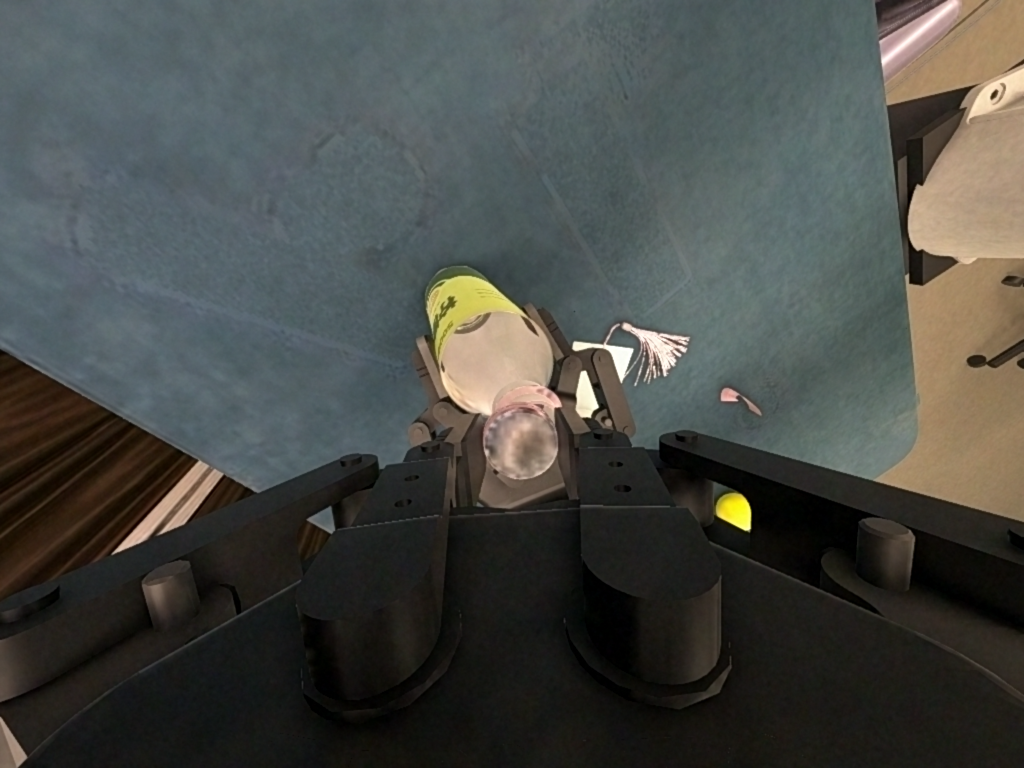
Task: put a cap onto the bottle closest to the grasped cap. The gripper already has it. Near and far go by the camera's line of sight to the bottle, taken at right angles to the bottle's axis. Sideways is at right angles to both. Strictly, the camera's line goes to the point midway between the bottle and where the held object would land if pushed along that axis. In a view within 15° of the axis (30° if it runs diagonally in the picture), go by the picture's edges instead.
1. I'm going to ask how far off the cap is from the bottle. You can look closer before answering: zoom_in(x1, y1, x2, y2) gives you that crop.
zoom_in(430, 350, 620, 540)
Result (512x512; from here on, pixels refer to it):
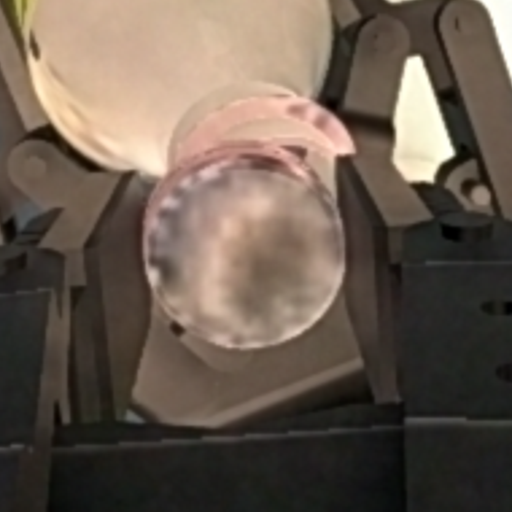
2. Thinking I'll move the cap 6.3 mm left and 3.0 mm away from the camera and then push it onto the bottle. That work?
No. That move goes the wrong way. Tilt the cap's rear end 6° right and 20° away from the camera, pivoting on its leading end. Shift the cap 6.3 mm right and 3.0 mm away from the camera. Then push it straight on.
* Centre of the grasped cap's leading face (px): (241, 234)
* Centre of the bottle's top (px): (277, 209)
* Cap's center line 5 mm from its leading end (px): (241, 246)
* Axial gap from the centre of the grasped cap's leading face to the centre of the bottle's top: 6.3 mm
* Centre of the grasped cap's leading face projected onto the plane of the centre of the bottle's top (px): (232, 211)
